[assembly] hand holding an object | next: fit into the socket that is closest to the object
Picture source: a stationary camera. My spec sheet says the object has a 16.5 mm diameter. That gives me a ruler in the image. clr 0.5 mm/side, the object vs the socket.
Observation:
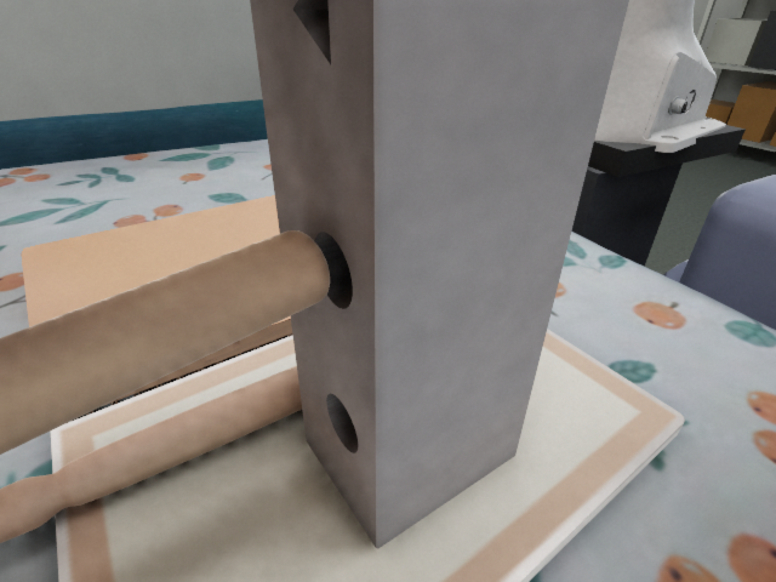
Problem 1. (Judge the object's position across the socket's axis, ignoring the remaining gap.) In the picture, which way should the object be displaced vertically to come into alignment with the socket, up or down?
Down
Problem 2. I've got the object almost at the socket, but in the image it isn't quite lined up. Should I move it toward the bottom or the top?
bottom
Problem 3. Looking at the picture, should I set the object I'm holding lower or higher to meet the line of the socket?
lower
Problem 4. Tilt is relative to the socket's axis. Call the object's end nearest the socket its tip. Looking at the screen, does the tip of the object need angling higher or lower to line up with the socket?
Lower
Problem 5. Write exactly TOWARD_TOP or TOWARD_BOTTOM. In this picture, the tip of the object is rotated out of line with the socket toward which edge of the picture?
TOWARD_TOP
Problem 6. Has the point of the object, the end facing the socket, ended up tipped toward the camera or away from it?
Away from it
